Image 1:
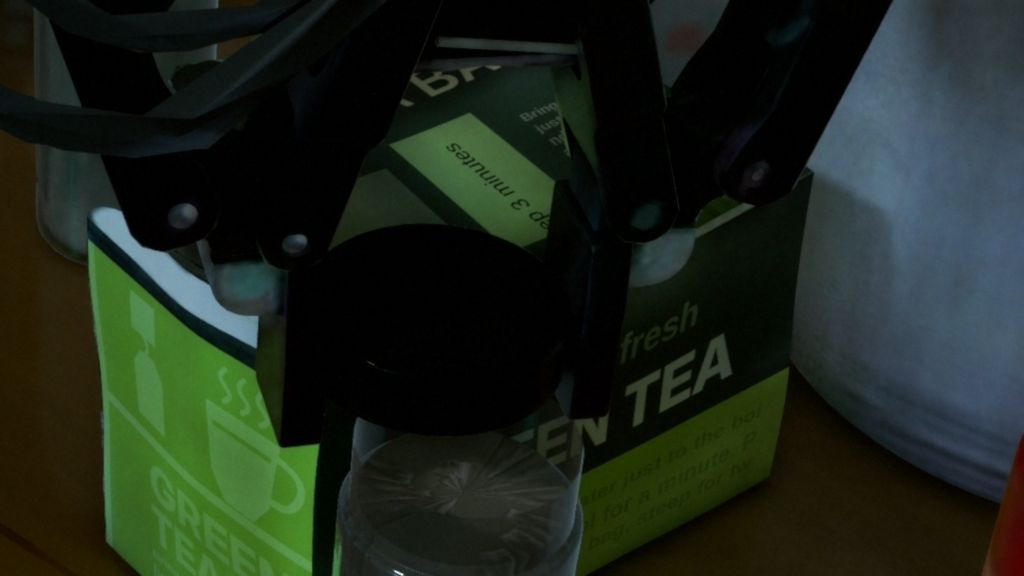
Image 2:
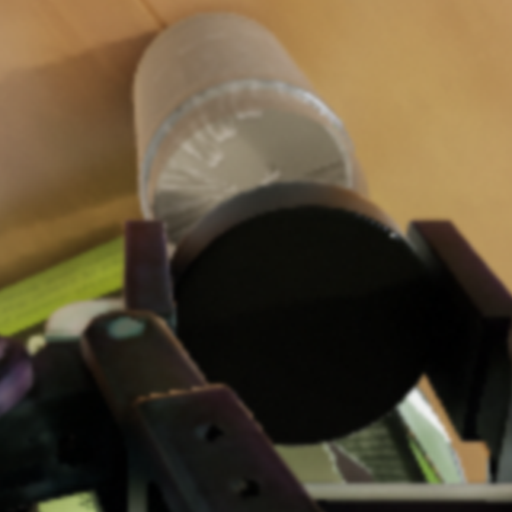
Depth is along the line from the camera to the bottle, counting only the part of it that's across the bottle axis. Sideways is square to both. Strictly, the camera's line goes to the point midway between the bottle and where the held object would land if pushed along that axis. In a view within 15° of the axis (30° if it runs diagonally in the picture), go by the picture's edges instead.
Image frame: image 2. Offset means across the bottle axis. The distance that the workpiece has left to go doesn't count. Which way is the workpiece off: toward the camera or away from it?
Away from the camera, 12.7 mm.
